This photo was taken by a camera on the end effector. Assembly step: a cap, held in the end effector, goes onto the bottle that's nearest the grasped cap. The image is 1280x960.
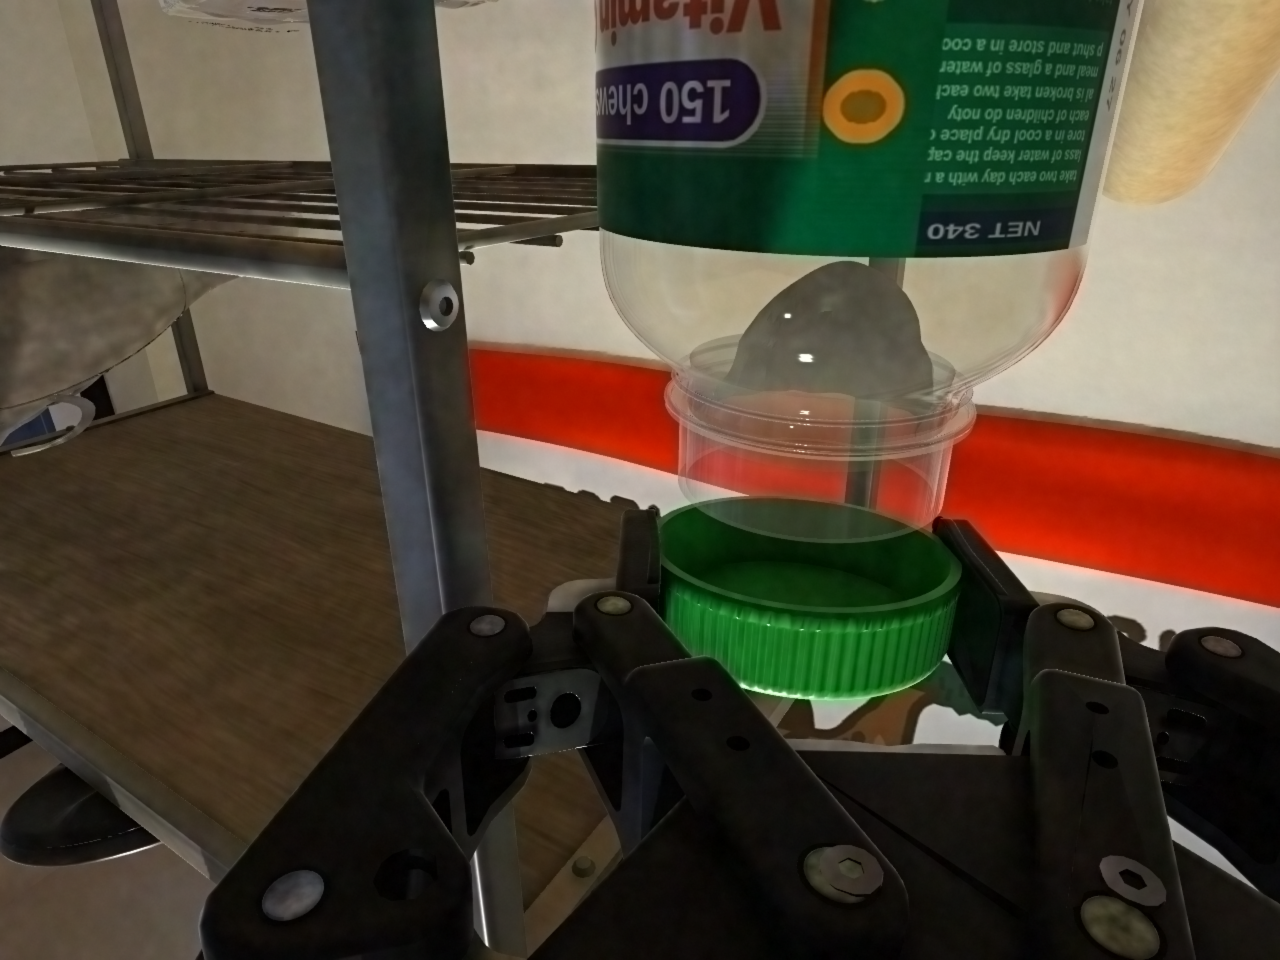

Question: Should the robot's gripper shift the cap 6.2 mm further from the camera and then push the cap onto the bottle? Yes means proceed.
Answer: No. Tilt the cap's tail end 6.8 deg further from the camera, pivoting on its leading end. Then make that move, and guide it straight on.
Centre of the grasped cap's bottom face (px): [799, 543]
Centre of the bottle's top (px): [806, 483]
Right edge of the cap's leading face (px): [962, 560]
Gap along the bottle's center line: 10.0 mm
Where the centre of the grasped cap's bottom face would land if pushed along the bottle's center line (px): [803, 496]
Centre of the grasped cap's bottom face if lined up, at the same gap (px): [802, 529]
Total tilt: 6.8 deg
